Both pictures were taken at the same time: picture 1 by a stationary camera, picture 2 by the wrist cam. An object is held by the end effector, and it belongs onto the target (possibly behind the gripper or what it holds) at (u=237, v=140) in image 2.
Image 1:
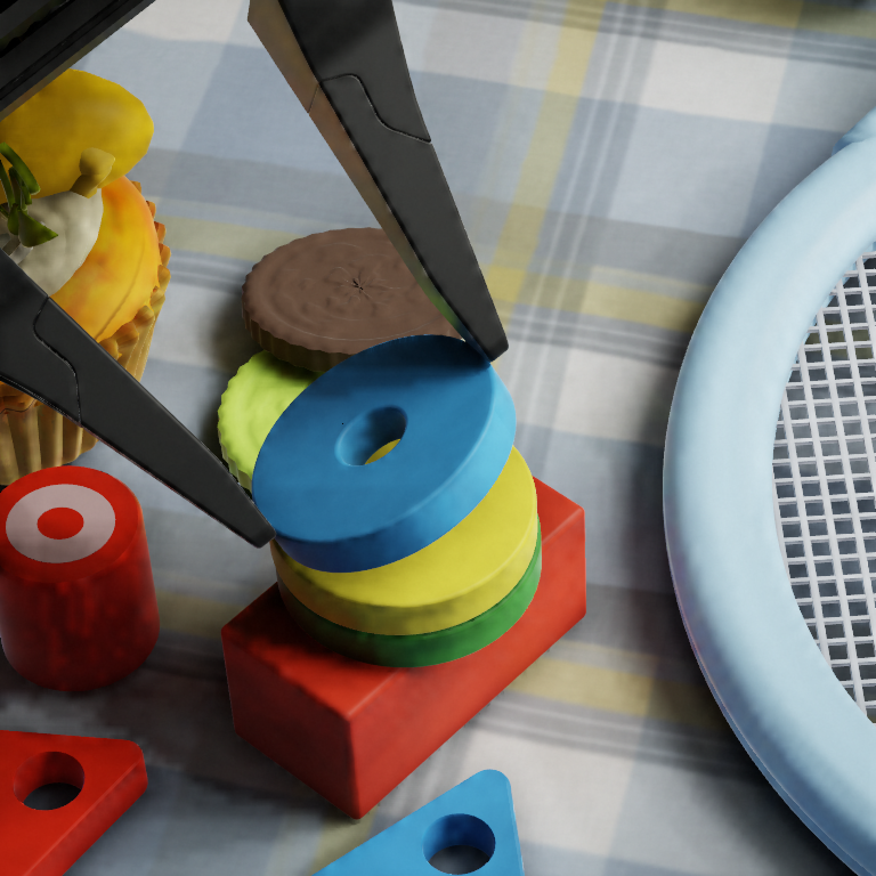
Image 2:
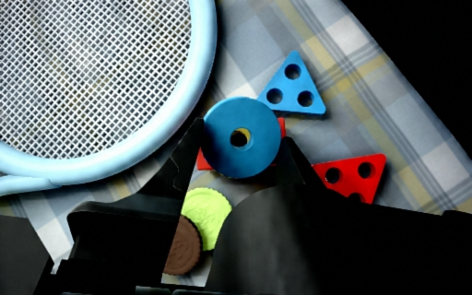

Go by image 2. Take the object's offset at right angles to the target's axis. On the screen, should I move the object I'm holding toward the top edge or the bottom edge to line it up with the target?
bottom

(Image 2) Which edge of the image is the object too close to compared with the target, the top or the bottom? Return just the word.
top

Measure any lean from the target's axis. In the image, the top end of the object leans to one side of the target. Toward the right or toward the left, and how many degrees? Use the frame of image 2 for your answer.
Toward the right, 15°

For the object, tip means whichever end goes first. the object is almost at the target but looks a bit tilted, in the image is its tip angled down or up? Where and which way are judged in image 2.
its tip is angled up.

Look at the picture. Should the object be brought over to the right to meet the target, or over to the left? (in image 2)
left
